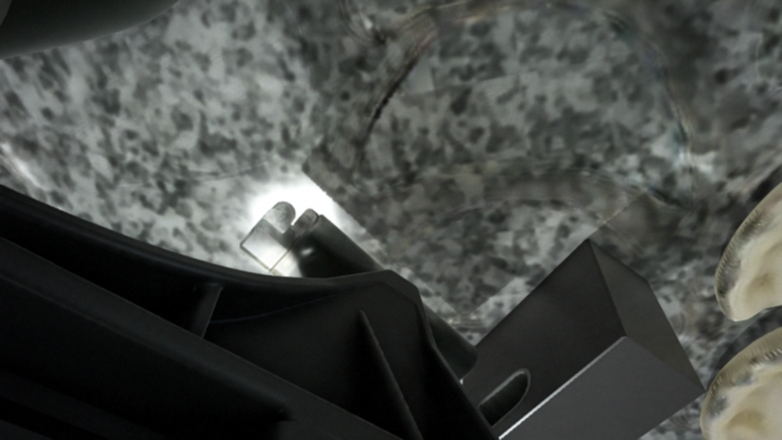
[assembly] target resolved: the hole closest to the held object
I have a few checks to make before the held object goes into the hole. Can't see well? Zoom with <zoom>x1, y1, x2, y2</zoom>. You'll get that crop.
<zoom>170, 40, 570, 440</zoom>
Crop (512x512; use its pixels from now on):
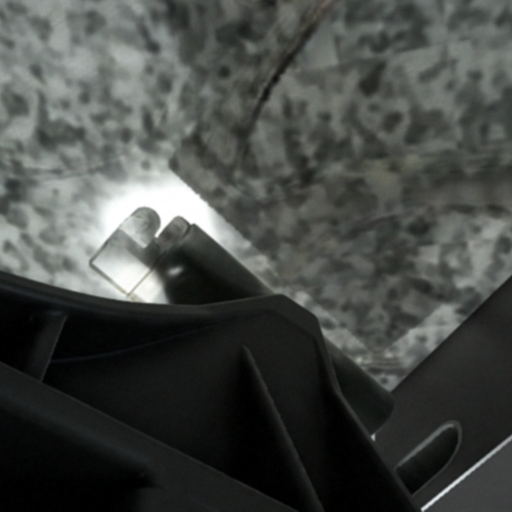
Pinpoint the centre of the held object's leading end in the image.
(363, 429)
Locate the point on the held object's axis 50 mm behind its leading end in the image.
(214, 305)
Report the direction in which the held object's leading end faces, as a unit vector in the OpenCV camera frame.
[0.74, 0.65, 0.19]
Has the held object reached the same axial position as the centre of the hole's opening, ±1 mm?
no
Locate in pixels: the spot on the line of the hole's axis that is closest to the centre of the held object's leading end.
(385, 440)
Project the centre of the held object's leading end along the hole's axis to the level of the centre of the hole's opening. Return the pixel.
(396, 450)
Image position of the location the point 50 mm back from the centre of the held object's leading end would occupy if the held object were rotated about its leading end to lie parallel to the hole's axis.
(198, 321)
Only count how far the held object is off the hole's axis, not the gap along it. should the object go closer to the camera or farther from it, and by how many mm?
closer to the camera, 15.1 mm
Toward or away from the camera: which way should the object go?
Toward the camera
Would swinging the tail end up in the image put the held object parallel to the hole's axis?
no
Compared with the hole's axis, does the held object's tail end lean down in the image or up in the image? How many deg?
up, 6°
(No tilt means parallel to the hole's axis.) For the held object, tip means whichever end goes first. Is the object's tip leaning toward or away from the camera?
It's leaning away from the camera.
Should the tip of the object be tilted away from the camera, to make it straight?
No
